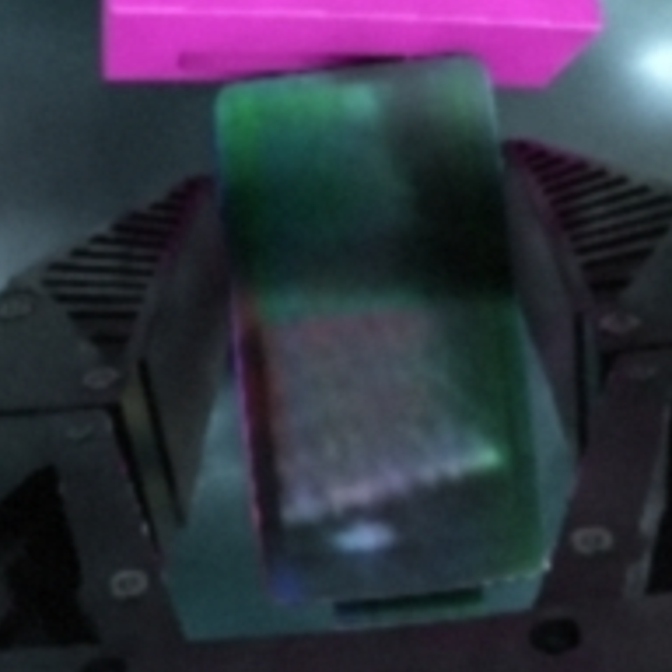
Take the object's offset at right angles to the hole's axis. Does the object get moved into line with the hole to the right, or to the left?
left
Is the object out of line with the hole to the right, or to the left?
right
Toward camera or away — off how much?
2.4 mm away from the camera.
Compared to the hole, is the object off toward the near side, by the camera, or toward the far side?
Toward the far side, 2.4 mm.
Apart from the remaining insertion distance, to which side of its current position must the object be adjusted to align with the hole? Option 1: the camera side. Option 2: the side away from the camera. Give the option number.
1
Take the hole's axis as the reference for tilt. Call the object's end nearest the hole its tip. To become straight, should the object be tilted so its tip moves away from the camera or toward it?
It should be tilted so its tip moves away from the camera.
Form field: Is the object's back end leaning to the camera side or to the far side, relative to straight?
The back end leans 9° to the far side.
